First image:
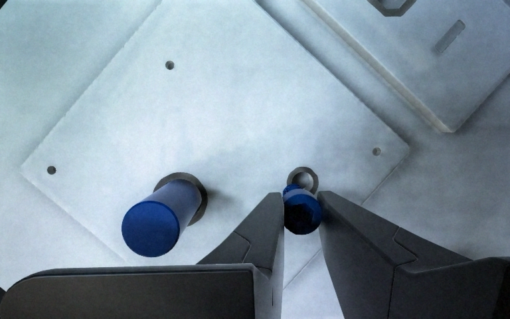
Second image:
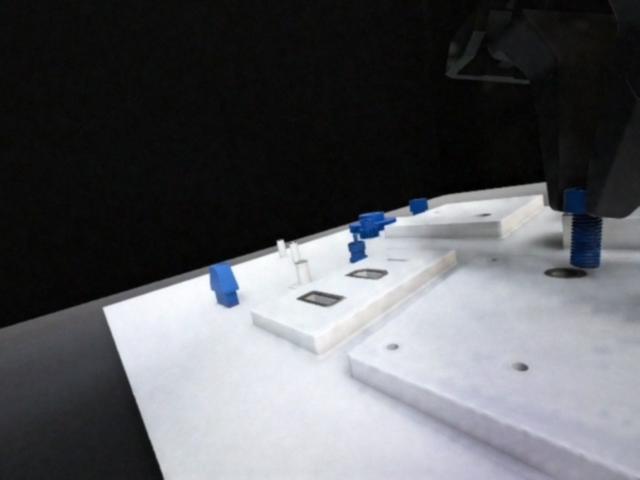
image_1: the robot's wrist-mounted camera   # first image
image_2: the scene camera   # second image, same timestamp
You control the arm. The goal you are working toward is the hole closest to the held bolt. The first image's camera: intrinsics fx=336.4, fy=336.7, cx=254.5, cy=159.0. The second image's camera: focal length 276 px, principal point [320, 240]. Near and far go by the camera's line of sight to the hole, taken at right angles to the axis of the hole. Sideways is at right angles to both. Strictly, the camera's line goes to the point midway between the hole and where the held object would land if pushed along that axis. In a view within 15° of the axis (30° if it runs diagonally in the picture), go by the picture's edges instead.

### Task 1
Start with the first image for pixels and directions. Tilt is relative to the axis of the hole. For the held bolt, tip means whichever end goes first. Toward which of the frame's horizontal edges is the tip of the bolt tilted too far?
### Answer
Toward the top edge
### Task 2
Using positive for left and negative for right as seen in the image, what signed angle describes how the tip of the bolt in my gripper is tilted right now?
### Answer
-3°
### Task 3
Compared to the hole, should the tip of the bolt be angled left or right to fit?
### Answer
Left.
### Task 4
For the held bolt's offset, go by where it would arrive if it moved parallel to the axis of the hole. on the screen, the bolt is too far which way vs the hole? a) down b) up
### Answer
a
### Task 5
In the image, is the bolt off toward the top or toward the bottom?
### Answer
Bottom
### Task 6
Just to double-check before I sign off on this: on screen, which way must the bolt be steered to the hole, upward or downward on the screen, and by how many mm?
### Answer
Upward, 3.7 mm
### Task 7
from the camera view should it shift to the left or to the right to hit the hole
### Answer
to the right
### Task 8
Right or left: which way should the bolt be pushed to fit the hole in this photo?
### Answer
It should be pushed to the right.
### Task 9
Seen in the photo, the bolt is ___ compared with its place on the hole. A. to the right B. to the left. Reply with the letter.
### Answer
B
